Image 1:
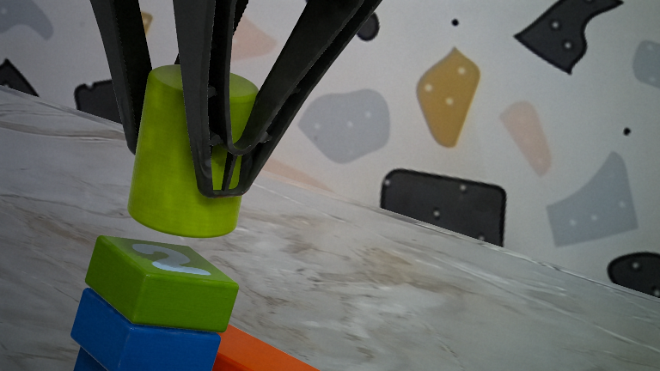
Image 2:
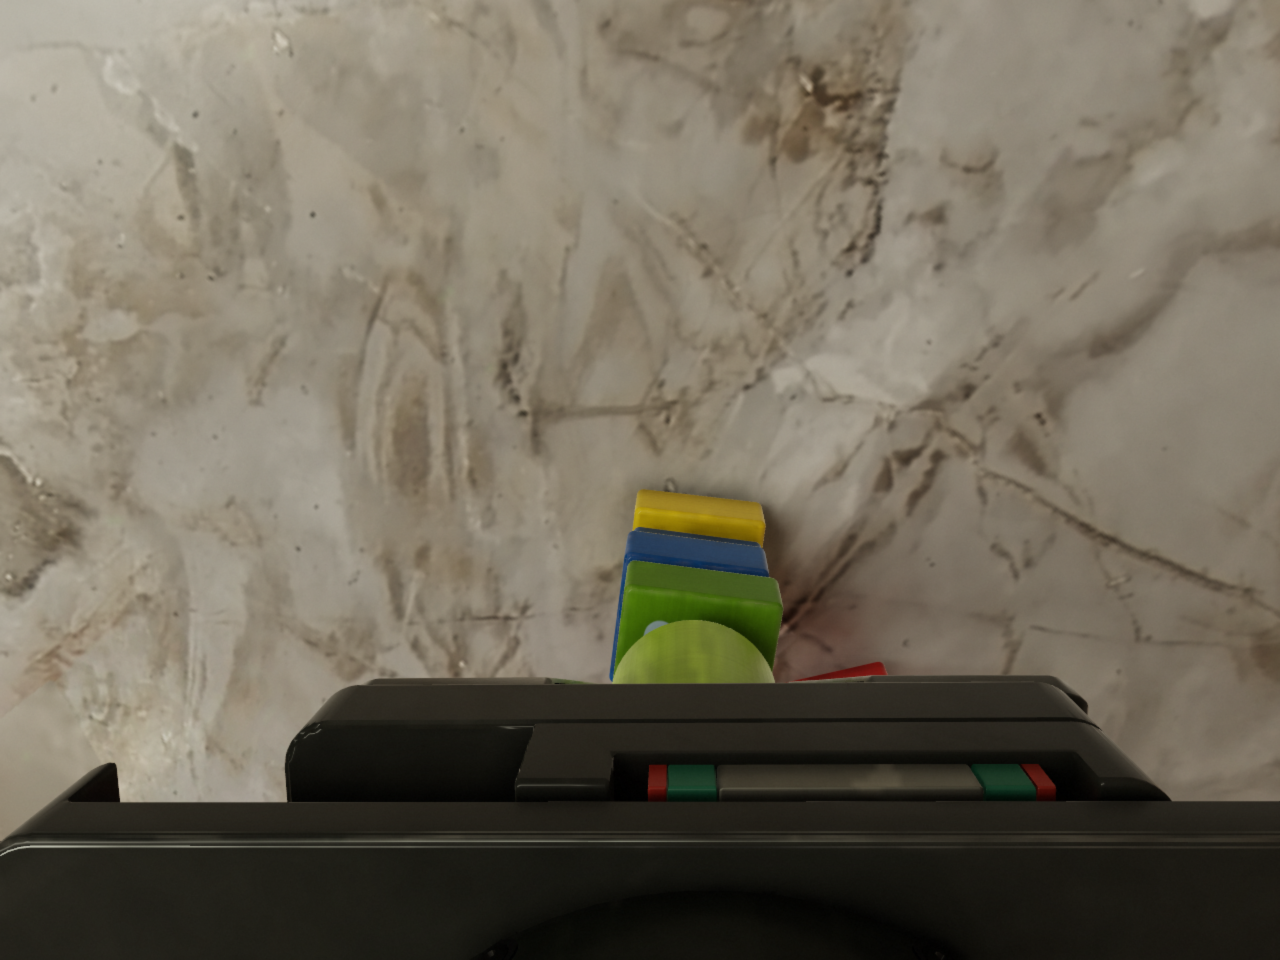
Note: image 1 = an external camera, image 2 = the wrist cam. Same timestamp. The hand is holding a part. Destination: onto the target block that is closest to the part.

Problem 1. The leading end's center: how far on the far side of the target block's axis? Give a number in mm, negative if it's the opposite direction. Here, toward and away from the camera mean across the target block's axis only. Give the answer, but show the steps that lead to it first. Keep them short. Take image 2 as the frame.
Image 2: leading end at (693, 698), target block at (693, 667)
Image 1: leading end at (181, 219), target block at (168, 258)
Let g be the gap along the axis, d the offset away from image 2's camera, and s the offset to the right in image 2
s ≈ -0.1 mm
In image 2 it looks 5.1 mm out along the axis: 0.45 g + 0.89 d = 5.1
In image 1 it looks 10.5 mm out along the axis: 0.97 g + 0.17 d + 0.19 s = 10.5
Solving: g = 10.8 mm, d = 0.3 mm
So: 0.3
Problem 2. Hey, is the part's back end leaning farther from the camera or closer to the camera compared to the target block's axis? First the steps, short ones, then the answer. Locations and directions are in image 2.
If it were straight, the part would be seen about 28° from end-on
It's seen about 20° from end-on
Its back end leans 28 - 20 = 8° closer to the camera, so its leading end points farther from the camera
So: closer
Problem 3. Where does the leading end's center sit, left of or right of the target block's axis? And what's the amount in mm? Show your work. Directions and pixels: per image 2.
Leading end at (693, 698), target block at (693, 667)
Gap along the axis ≈ 10.9 mm
Pushed straight on, it lands at (693, 669)
Its miss has a component of 0.7 px left
Scale that way ≈ 5.52 px/mm
Offset = 0.7 / 5.52 = 0.1 mm
So: left, 0.1 mm
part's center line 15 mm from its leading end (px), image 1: (190, 164)
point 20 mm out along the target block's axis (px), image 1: (190, 186)
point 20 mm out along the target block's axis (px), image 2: (694, 724)
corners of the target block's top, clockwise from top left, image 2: (623, 585), (783, 604), (760, 746), (608, 729)
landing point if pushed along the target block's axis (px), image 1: (169, 258)
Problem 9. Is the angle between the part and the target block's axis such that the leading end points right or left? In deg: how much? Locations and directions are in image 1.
right, 7 deg
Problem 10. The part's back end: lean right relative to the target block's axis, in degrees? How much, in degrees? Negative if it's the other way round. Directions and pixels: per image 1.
-7
